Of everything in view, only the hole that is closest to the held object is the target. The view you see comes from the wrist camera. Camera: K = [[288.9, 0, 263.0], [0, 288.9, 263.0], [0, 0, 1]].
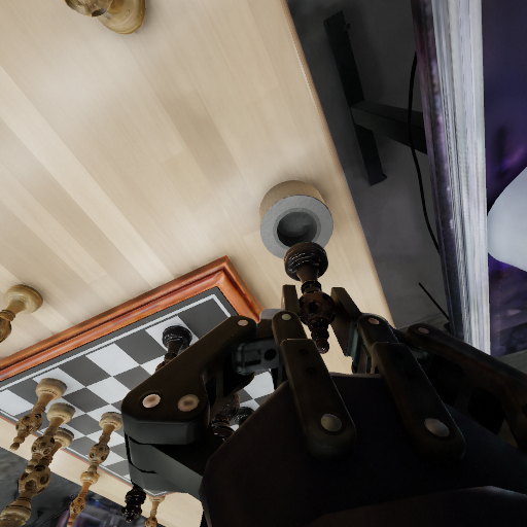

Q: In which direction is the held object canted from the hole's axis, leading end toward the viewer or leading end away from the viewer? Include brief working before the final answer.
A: If it were straight, the held object would be seen about 33° from end-on
It's seen about 42° from end-on
Its tail end leans 42 - 33 = 9° away from the viewer, so its leading end points toward the viewer
=> Toward
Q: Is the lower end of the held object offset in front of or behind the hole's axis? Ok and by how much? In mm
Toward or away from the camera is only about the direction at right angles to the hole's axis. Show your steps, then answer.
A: Leading end at [304, 257], hole at [296, 230]
Gap along the axis ≈ 36.2 mm
Pushed straight in, it lands at [297, 232]
Its miss has a component of 2.5 px away from the viewer
Scale that way ≈ 1.17 px/mm
Offset = 2.5 / 1.17 = 2.1 mm
=> 2.1 mm behind
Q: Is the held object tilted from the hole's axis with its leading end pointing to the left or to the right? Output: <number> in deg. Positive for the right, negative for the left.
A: 3
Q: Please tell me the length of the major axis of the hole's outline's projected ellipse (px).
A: 41
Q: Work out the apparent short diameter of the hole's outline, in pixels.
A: 36
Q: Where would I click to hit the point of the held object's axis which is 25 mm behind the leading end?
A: [310, 285]
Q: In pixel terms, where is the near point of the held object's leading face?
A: [299, 241]
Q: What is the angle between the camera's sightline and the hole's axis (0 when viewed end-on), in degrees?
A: 27
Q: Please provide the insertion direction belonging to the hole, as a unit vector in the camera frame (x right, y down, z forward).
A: [-0.03, -0.54, 0.84]
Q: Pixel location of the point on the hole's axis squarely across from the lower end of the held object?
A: [304, 254]
